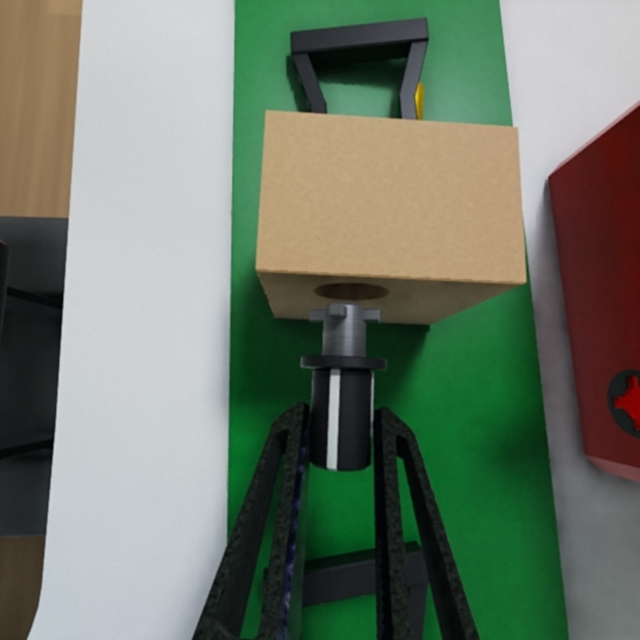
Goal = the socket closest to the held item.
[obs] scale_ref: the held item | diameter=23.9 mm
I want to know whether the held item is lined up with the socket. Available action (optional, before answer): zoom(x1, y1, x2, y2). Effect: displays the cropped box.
zoom(160, 170, 490, 500)
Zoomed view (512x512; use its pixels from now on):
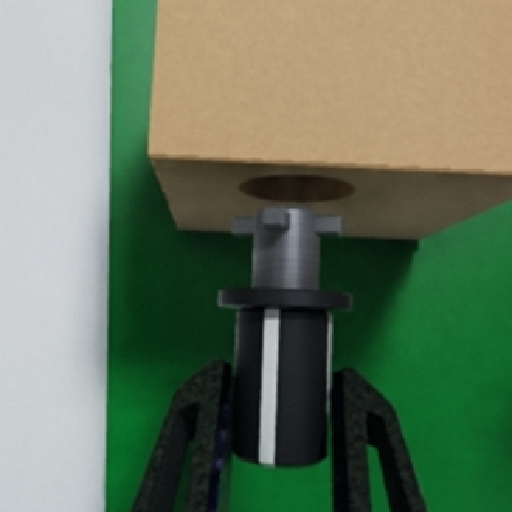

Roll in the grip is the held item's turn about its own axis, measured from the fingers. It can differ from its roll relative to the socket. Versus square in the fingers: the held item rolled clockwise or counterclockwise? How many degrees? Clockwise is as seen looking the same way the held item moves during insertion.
33 deg clockwise

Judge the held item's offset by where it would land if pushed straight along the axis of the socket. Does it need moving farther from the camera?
Yes.

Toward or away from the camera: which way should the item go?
Away from the camera

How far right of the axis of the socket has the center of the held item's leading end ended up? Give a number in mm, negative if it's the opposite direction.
-1.7

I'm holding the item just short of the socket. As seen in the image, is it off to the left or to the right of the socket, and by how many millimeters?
To the left, 1.7 mm

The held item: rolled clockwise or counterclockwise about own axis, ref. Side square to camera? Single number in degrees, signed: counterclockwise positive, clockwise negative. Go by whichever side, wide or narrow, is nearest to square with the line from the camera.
-31

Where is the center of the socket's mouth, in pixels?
(296, 189)

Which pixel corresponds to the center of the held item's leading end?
(287, 210)

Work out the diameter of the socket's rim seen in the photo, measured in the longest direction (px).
118

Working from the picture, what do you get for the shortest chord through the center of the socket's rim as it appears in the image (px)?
28

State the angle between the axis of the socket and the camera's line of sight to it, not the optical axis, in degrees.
77

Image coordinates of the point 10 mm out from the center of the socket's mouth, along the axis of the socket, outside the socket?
(295, 237)

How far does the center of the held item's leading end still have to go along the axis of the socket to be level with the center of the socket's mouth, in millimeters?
7.1 mm

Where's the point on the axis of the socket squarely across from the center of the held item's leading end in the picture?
(295, 223)

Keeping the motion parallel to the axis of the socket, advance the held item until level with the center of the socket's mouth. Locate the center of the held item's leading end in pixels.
(288, 173)
